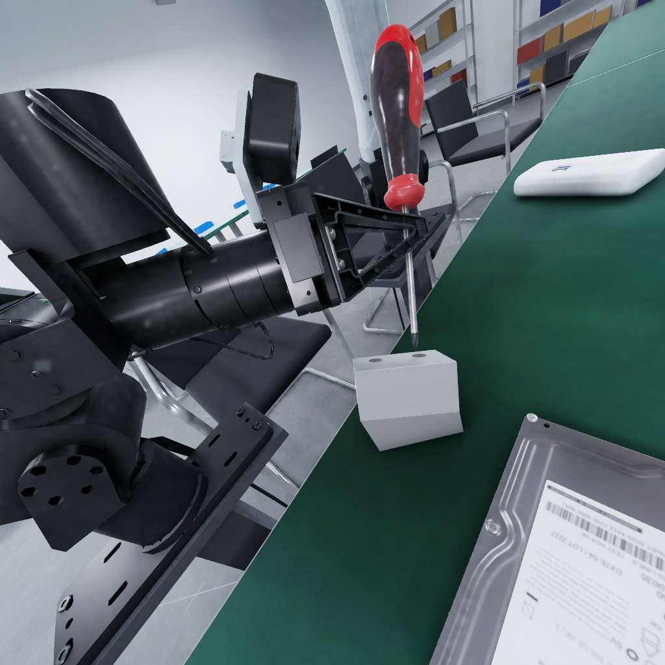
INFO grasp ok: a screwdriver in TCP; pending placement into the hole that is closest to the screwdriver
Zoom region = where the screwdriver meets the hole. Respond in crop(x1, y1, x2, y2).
crop(360, 290, 460, 390)
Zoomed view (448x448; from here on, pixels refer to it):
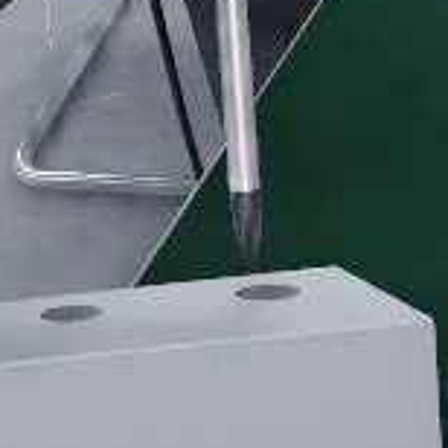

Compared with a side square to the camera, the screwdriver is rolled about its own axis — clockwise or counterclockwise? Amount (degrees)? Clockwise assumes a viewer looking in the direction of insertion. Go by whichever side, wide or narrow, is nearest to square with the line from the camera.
Can't tell exactly from this view: probably between 11 deg clockwise and 35 deg counterclockwise. A closer look or another angle would help.
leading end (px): [251, 271]
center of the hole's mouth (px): [267, 292]
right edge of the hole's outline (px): [301, 290]
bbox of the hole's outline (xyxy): [234, 284, 301, 300]
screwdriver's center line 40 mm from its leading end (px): [235, 31]
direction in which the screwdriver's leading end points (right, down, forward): [0.10, 0.99, 0.12]
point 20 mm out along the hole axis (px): [258, 175]
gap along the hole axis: 4.4 mm
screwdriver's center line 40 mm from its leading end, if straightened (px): [232, 31]
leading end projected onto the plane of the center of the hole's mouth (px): [253, 297]
